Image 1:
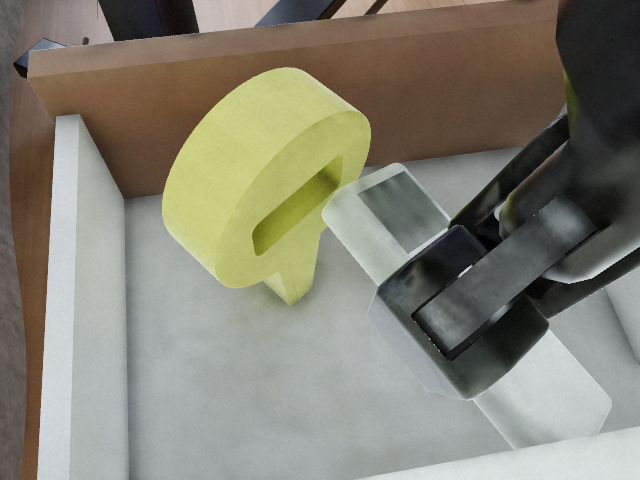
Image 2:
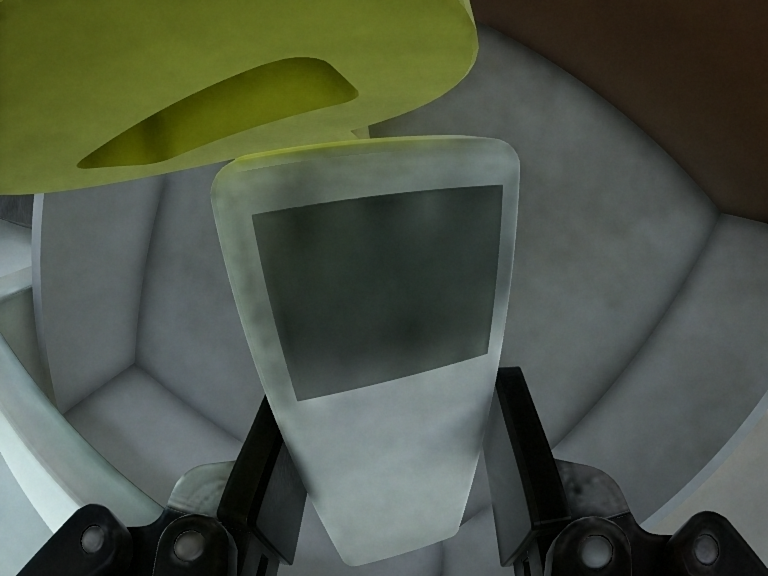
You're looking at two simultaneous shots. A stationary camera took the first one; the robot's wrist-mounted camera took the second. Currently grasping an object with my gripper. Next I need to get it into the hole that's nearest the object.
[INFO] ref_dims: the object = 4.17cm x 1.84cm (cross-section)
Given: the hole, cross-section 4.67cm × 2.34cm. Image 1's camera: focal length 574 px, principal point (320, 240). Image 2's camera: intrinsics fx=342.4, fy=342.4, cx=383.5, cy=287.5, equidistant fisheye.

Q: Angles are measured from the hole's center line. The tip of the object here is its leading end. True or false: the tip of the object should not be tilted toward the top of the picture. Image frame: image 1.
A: True
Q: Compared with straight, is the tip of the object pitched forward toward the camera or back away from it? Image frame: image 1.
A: The tip is pitched forward toward the camera.
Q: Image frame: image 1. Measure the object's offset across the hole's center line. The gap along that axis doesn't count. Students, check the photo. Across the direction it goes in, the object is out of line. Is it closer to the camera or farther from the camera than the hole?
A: Farther
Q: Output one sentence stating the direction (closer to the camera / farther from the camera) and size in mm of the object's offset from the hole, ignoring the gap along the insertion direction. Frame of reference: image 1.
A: The object is 14 mm farther from the camera.
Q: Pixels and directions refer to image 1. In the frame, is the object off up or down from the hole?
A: up
